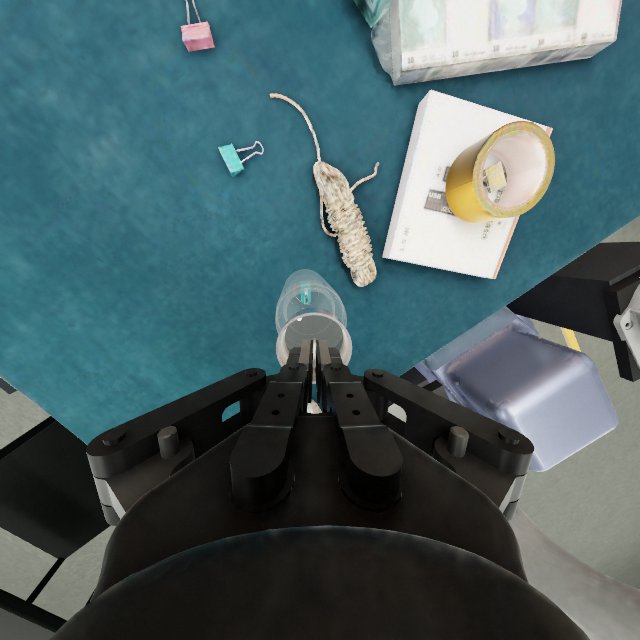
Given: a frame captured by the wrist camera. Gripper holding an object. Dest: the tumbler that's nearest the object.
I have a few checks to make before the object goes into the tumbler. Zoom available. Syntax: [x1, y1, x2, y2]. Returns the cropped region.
[270, 270, 410, 410]
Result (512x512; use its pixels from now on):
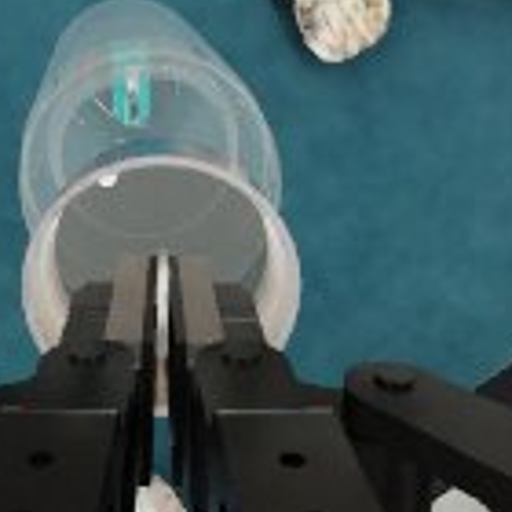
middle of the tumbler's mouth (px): (152,193)
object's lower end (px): (161,250)
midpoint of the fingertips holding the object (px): (162,324)
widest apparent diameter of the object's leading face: 233 px
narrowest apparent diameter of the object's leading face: 219 px
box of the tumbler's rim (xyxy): [35, 78, 267, 300]
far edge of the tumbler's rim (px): (173,298)
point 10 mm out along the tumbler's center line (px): (155,205)
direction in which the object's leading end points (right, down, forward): [-0.03, -0.26, 0.96]
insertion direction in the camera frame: [-0.09, -0.27, 0.96]
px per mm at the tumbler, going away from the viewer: 4.1
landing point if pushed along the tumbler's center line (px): (153,207)
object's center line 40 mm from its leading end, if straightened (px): (177,335)
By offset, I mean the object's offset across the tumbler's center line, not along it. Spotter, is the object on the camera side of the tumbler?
No
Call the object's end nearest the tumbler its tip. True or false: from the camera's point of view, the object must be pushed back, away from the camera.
False
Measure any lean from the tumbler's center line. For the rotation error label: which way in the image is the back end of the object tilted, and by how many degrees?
Left, 3°
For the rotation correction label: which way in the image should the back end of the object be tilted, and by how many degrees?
Right, 3°
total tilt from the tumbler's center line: 4 degrees
